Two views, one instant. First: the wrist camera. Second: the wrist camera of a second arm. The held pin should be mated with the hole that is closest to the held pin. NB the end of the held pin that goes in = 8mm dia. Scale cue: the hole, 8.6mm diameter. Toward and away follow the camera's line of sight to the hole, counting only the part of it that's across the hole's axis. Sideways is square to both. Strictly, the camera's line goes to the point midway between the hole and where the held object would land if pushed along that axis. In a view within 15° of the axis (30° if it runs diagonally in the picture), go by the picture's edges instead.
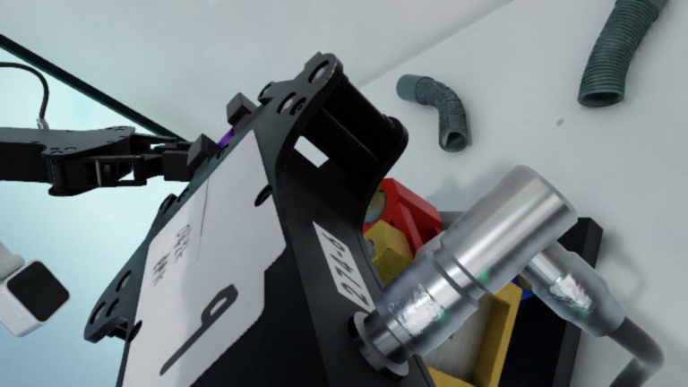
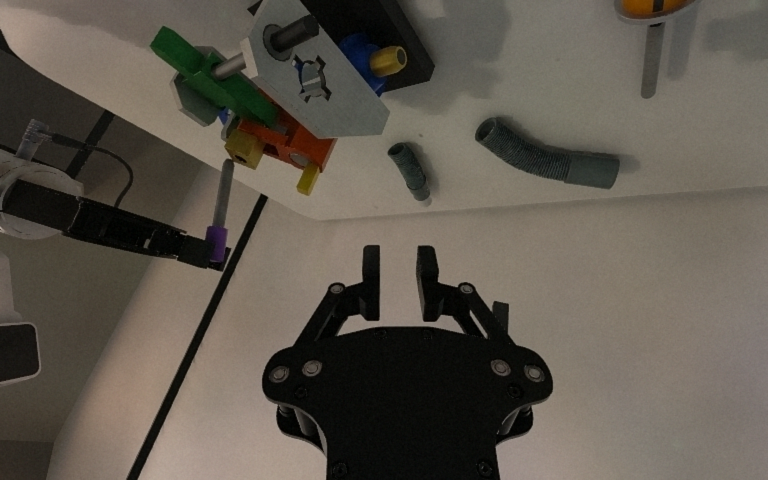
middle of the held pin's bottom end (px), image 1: (371,255)
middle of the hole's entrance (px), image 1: (365,249)
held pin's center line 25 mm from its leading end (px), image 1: (328,218)
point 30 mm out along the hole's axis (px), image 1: (312,219)
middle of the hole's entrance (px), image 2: (240,158)
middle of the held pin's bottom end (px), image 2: (229,159)
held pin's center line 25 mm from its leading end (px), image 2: (224,191)
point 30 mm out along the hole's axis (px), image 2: (222,194)
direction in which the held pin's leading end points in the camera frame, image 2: [0.08, -0.98, 0.18]
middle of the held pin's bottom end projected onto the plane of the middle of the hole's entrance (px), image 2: (230,157)
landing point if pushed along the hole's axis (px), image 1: (375,257)
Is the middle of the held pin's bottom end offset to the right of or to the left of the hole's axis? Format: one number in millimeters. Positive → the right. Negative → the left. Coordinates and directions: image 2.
-6.0
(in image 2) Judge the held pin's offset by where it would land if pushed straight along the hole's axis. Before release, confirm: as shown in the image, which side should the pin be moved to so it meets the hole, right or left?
Right
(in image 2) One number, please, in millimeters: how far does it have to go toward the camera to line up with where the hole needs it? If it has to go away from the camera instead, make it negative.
+6.8 mm
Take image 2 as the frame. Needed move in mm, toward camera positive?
6.8 mm
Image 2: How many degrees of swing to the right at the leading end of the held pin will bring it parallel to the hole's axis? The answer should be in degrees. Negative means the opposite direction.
15
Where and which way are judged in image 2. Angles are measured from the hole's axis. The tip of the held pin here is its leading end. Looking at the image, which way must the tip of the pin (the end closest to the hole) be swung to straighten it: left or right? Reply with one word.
right
